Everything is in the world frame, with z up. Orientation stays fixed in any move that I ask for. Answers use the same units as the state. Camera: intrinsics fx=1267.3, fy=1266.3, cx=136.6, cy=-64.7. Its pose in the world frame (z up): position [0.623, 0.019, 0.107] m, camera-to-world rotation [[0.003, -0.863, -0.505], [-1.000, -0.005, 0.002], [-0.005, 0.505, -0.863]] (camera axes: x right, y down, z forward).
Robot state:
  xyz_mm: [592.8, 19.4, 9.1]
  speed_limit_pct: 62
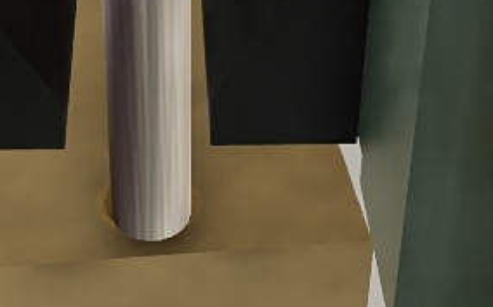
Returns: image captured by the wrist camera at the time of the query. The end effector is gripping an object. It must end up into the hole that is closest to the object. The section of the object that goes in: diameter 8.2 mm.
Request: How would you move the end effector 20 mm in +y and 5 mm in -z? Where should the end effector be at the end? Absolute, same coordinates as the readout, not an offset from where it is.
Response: [592.8, 39.4, 4.1]
